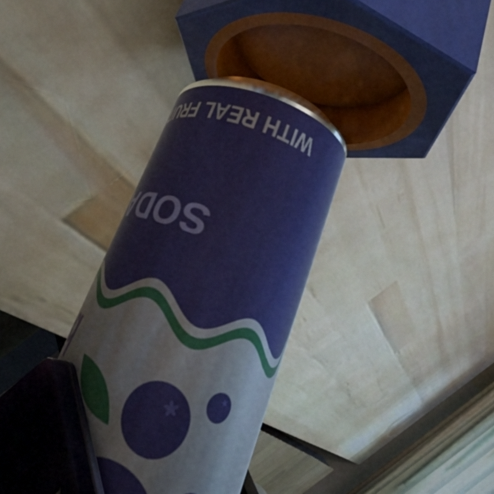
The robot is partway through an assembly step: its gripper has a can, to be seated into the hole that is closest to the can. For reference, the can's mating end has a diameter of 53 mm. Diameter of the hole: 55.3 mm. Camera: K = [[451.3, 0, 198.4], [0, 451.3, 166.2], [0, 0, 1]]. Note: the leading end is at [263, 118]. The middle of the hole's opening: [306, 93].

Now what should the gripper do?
Swing the can's back end 3° to the near side, pivoting on its leading end. Shift the can 9 mm right and 11 mm to the near side. Then push it straight in.
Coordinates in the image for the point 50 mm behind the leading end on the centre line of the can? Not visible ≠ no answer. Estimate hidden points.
[203, 273]
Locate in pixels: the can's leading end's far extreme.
[255, 145]
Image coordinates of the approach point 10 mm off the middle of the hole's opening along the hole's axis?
[296, 122]
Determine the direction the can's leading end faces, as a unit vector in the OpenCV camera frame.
[0.37, -0.88, 0.29]
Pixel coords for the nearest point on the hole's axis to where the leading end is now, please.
[299, 111]
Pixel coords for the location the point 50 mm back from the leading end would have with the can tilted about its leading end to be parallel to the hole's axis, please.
[204, 272]
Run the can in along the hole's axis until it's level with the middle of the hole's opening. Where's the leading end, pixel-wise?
[270, 101]
